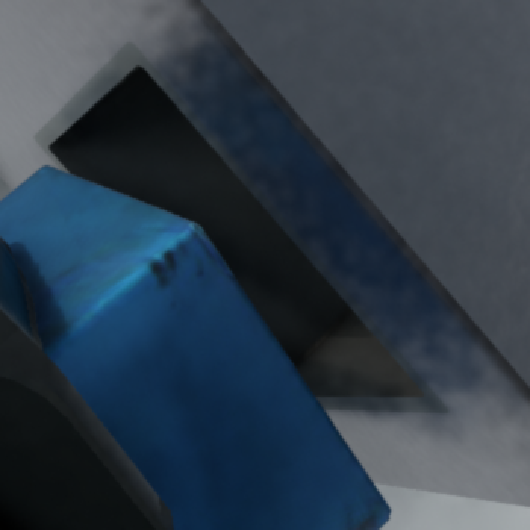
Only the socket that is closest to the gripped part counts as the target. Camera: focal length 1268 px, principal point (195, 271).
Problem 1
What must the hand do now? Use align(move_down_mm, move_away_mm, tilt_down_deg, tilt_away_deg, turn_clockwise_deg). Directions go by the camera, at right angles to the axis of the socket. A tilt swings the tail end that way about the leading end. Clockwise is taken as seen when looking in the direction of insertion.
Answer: align(-6.4, -5.5, 3, -4, -19)
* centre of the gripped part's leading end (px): (211, 327)
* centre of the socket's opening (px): (214, 257)
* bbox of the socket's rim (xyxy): [46, 63, 428, 397]
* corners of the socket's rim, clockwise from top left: (46, 147), (139, 63), (428, 397), (268, 396)
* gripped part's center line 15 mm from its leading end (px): (128, 400)
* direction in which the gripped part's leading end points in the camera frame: [0.74, -0.64, 0.22]
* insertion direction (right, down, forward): [0.69, -0.67, 0.29]
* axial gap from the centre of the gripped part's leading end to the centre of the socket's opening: 5.5 mm
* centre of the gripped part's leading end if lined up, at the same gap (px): (185, 285)
